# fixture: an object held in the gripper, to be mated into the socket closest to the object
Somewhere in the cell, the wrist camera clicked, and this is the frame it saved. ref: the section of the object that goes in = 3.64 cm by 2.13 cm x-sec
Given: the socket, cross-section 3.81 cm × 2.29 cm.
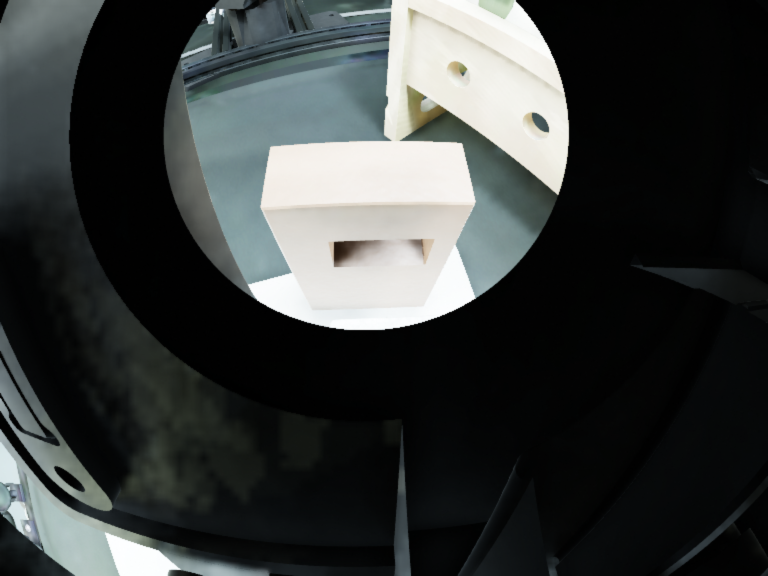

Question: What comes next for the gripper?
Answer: Shift the object 3 mm farther from the camera. Then guide it straight in.

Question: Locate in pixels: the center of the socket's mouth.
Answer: (380, 253)

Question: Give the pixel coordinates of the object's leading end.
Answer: (385, 324)

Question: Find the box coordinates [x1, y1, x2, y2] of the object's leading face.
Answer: [329, 314, 442, 333]

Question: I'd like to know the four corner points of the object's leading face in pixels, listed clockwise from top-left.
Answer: (329, 319), (442, 314), (432, 329), (337, 333)

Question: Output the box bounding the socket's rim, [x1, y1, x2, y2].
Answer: [328, 238, 434, 267]

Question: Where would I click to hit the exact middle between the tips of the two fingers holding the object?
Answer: (384, 373)

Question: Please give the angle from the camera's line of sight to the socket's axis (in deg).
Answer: 64

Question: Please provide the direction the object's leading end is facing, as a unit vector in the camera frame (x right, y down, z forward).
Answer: [-0.05, -0.94, 0.34]

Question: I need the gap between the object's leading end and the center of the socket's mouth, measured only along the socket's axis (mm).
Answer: 29

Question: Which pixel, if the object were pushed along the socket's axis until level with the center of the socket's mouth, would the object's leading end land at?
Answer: (381, 249)
